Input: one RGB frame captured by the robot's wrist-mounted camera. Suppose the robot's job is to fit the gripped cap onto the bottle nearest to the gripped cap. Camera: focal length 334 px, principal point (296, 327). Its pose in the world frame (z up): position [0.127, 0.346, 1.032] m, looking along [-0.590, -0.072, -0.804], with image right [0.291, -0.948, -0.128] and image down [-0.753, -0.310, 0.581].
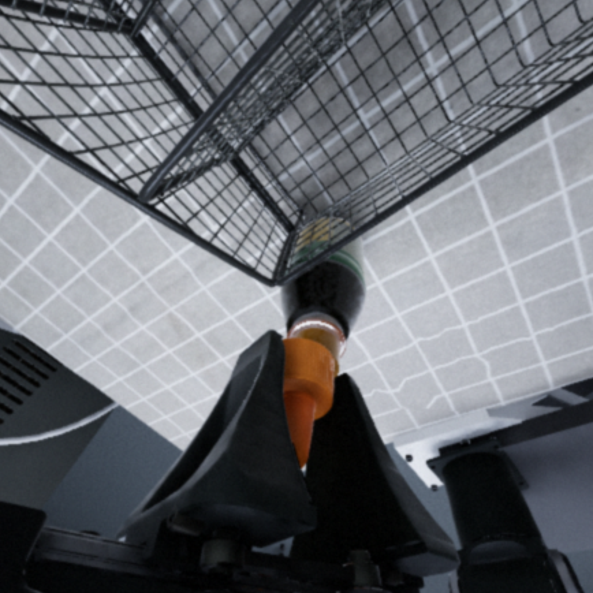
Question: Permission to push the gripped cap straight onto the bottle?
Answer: No. Swing the gripped cap's back end 4° to the left and 6° nearer to the camera, pivoting on its leading end. Shift the gripped cap 7.2 mm to the right and 12.5 mm further from the camera. Then push it straight on.
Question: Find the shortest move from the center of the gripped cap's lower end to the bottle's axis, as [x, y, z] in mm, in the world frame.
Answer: [-10.9, -9.5, 0.0]
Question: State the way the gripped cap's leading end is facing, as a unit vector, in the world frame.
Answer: [0.08, 0.09, -0.99]
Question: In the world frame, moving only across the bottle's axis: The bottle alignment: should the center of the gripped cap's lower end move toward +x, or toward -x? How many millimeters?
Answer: -x, 10.9 mm
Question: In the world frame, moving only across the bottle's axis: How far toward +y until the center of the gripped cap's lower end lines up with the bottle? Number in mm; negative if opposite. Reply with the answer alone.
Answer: -9.5
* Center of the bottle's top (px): (312, 367)
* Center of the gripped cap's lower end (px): (297, 363)
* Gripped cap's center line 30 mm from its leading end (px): (292, 425)
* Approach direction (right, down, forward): [0.13, -0.58, 0.80]
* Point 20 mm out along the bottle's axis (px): (308, 399)
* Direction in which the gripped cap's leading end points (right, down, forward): [0.06, -0.67, 0.74]
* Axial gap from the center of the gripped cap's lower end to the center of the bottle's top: 12.5 mm
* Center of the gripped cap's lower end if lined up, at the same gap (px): (310, 386)
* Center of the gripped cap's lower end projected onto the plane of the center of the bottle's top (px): (301, 345)
